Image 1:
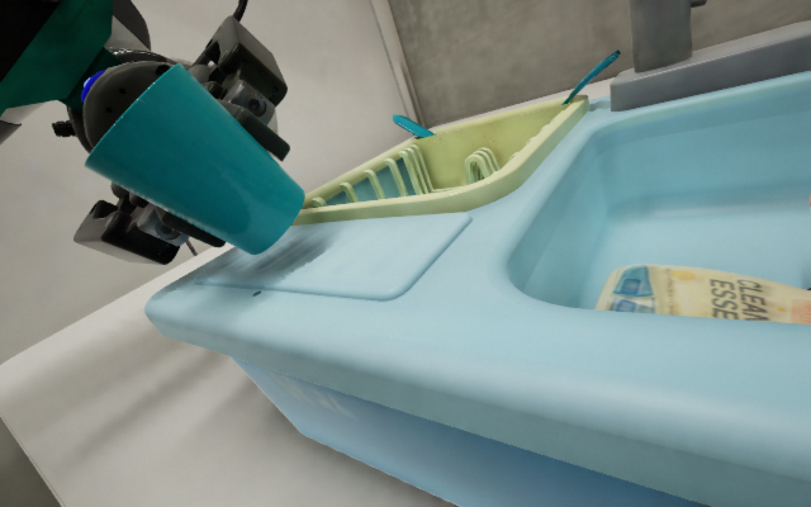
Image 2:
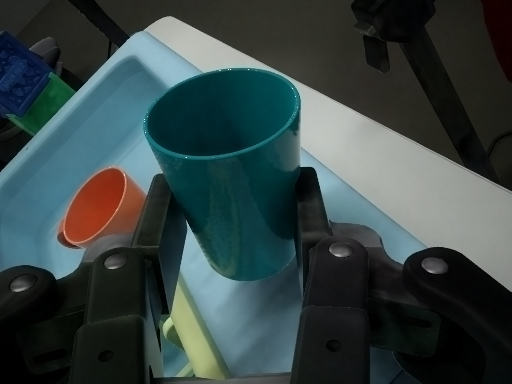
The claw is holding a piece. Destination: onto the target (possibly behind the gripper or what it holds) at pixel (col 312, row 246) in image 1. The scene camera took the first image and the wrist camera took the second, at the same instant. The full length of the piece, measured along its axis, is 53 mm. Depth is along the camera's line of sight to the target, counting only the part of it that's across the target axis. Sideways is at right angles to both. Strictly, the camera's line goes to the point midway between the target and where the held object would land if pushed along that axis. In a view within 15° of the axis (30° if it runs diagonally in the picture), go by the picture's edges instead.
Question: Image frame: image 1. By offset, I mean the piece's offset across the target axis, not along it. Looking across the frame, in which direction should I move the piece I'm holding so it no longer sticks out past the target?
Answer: To the right.
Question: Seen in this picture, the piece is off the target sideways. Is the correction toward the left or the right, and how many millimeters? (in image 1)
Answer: Toward the right, 7.8 mm
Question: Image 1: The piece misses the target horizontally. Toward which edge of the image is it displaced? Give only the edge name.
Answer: left
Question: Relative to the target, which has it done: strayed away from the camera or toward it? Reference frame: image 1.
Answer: toward
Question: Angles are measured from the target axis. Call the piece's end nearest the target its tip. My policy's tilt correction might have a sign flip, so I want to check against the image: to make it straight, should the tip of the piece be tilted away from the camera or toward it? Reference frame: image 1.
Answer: The tip should be tilted toward the camera.
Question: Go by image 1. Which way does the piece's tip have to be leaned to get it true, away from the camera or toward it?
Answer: Toward
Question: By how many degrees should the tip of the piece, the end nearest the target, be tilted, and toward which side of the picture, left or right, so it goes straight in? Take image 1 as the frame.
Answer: 26° to the left
